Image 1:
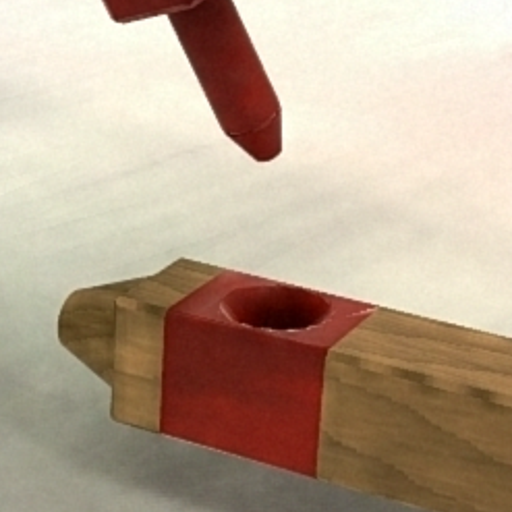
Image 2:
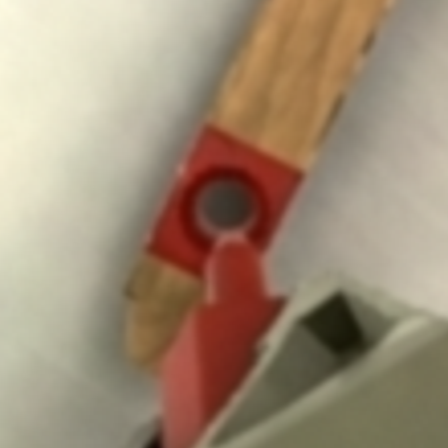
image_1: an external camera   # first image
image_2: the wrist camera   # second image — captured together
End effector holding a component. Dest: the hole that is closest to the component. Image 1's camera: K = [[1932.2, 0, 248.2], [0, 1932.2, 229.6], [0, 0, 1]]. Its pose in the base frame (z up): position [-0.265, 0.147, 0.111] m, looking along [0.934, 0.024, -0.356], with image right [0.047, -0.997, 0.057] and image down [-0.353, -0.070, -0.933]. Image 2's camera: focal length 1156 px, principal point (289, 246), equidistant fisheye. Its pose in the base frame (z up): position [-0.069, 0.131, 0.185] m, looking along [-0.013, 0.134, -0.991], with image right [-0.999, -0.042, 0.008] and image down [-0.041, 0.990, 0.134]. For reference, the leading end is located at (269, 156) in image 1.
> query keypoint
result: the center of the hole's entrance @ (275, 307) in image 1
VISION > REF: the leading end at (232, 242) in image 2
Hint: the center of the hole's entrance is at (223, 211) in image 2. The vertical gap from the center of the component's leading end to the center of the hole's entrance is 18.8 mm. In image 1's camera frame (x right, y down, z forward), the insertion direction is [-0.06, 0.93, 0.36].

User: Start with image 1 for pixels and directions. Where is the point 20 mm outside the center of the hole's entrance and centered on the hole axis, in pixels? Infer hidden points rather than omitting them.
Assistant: (286, 140)

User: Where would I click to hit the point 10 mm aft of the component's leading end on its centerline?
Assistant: (233, 78)

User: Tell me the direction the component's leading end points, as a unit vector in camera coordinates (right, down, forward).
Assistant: [0.40, 0.82, 0.42]

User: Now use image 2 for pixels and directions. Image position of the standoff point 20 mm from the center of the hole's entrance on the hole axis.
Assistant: (215, 229)

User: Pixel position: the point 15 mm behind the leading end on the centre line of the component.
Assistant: (241, 317)

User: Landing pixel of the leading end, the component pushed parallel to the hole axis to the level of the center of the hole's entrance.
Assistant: (237, 224)

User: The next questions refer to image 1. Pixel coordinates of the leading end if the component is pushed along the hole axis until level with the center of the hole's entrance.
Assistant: (259, 313)

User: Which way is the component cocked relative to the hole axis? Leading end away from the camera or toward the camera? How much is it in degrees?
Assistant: away, 7.6 degrees

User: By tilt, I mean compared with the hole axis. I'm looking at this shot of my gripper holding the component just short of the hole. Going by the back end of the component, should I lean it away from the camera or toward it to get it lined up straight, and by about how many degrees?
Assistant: Away from the camera, 7.6°

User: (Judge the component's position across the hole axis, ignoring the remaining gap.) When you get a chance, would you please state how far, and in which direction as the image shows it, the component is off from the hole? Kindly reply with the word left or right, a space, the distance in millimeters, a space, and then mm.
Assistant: left 2 mm

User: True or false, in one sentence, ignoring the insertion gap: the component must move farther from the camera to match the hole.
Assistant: True, it must move farther from the camera.

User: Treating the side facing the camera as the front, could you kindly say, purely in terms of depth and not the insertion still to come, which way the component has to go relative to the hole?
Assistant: Toward the back

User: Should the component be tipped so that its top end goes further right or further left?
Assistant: right

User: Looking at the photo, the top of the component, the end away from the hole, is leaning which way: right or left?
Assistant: left
